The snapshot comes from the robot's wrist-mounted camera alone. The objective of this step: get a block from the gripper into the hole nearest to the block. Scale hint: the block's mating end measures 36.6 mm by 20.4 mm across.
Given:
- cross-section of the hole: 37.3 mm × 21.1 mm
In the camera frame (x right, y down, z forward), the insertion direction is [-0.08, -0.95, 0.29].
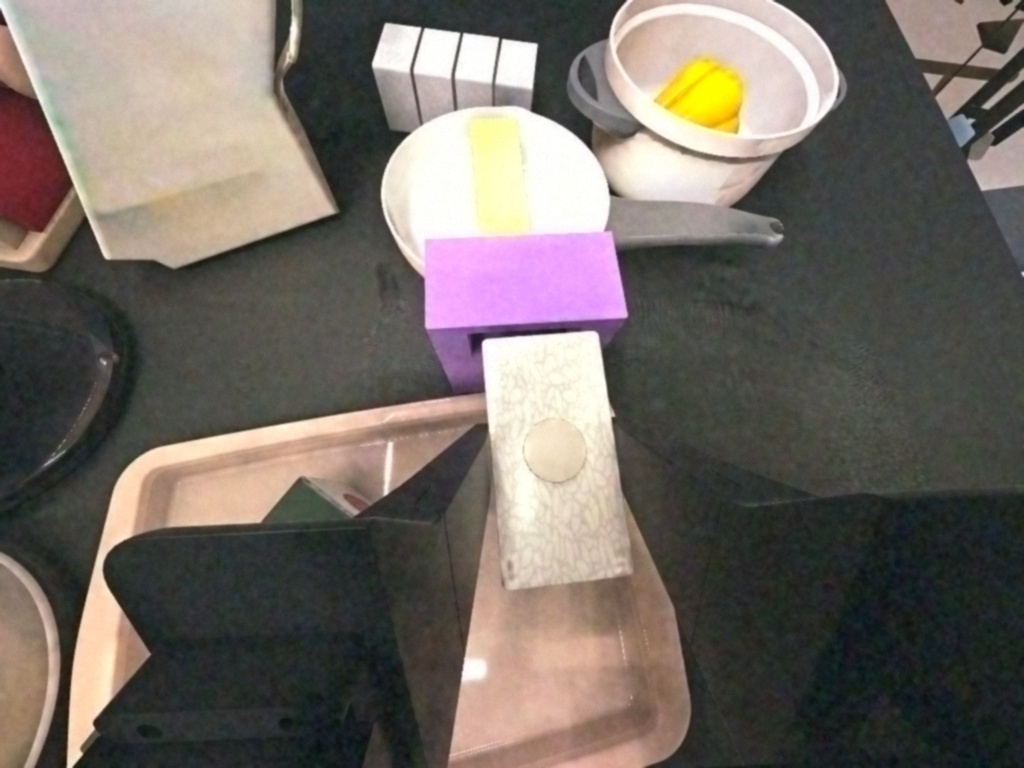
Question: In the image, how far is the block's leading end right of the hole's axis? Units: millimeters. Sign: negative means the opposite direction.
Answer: 4.8
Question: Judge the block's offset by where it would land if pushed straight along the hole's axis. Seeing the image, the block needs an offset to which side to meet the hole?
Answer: The left
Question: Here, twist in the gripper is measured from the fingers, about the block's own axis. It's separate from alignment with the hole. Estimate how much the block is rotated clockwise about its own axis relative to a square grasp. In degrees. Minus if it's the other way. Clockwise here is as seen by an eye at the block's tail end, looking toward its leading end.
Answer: 4
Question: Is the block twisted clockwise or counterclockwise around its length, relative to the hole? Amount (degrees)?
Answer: Clockwise, 1 degree
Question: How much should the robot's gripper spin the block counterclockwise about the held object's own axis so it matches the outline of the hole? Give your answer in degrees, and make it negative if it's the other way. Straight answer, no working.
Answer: 1
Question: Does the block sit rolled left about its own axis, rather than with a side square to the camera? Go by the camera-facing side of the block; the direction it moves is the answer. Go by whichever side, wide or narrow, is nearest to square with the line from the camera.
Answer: No
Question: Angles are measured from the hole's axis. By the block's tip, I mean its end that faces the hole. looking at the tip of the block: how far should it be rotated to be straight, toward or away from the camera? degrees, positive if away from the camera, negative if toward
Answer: +5°
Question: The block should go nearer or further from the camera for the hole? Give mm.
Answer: Further, 5.2 mm.
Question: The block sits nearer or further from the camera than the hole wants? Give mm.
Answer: Nearer, 5.2 mm.
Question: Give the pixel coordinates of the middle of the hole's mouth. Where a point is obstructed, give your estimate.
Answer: (522,343)
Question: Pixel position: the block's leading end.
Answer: (536,344)
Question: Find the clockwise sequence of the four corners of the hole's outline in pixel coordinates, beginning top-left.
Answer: (466,333), (581,327), (569,352), (471,357)
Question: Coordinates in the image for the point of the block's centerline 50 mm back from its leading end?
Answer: (554,500)
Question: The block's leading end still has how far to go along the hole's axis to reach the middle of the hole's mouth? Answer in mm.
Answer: 3.2 mm
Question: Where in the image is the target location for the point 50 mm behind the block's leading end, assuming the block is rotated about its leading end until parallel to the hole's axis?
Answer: (553,501)
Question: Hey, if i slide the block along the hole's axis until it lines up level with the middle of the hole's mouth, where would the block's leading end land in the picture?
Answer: (535,336)
